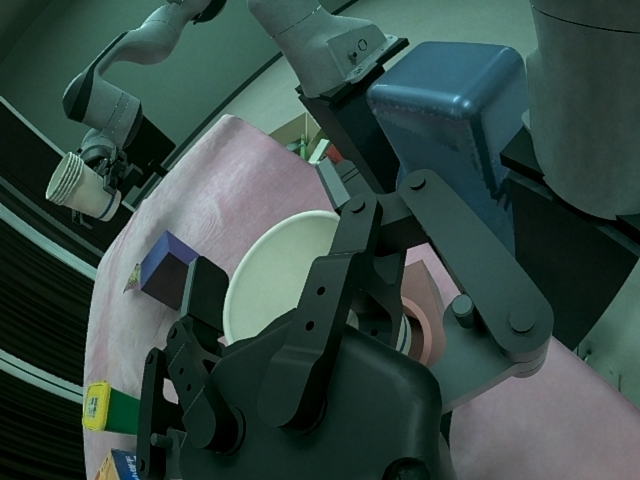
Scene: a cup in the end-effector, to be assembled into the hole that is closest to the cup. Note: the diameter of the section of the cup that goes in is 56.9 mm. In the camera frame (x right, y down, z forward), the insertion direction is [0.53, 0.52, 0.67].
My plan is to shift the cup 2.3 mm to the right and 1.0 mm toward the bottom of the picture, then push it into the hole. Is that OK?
Yes. It's already straight, so go ahead.
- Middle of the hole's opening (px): [378, 344]
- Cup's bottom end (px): [371, 341]
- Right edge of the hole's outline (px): [423, 333]
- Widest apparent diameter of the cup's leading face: 84 px
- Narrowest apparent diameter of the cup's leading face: 72 px
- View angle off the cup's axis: 30.1°
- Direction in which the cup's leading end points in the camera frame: [0.55, 0.52, 0.65]
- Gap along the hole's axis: 5.2 mm
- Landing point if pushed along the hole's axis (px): [374, 343]
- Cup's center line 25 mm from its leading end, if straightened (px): [352, 329]
